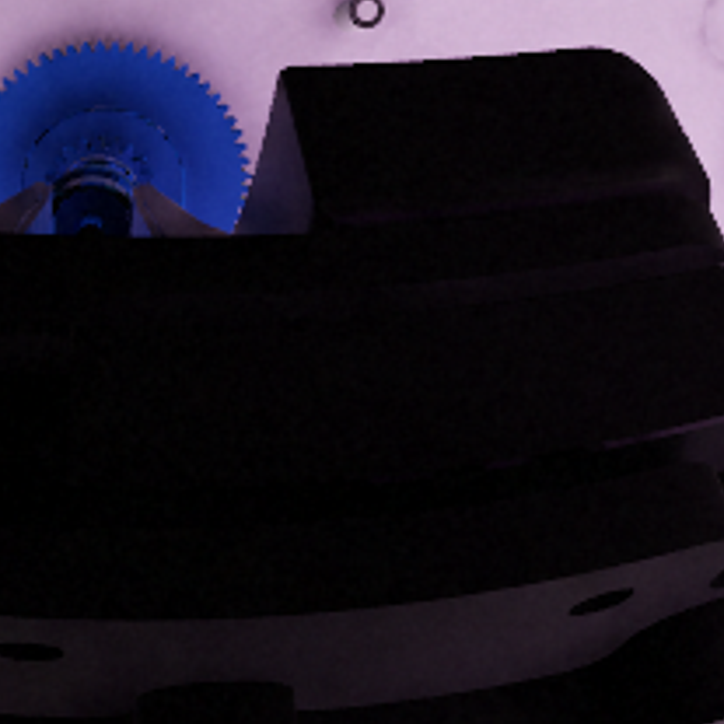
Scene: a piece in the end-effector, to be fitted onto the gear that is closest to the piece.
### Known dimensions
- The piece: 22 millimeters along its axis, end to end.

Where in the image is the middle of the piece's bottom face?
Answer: (93, 207)

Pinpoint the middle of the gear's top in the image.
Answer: (97, 198)

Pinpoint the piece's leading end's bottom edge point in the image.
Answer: (93, 251)

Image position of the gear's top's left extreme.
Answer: (55, 198)

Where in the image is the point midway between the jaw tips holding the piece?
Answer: (88, 205)

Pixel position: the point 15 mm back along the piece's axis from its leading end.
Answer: (91, 226)

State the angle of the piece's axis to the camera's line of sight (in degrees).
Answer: 11

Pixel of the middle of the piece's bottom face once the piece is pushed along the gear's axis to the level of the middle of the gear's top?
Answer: (98, 188)

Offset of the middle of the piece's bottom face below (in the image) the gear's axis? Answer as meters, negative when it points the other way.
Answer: -0.0020

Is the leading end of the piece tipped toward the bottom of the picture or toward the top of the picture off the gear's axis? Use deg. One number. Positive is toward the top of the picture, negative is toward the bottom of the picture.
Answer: 4

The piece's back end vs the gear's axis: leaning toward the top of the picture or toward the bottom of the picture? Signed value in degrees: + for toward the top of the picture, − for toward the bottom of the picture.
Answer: -4

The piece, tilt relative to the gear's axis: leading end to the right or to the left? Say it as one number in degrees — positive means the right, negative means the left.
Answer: -1
